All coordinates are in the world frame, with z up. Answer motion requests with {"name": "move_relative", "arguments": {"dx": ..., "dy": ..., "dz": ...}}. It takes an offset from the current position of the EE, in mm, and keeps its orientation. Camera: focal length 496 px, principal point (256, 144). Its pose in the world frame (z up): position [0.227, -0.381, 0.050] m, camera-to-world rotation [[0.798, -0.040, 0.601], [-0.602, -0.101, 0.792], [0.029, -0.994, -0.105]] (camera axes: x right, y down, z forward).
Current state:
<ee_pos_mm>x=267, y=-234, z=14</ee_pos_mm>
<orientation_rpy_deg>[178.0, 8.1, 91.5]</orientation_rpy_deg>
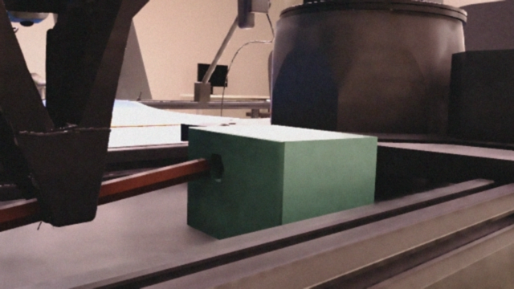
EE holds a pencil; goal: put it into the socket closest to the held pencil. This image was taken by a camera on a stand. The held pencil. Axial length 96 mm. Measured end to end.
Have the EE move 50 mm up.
{"name": "move_relative", "arguments": {"dx": 0, "dy": 0, "dz": 50}}
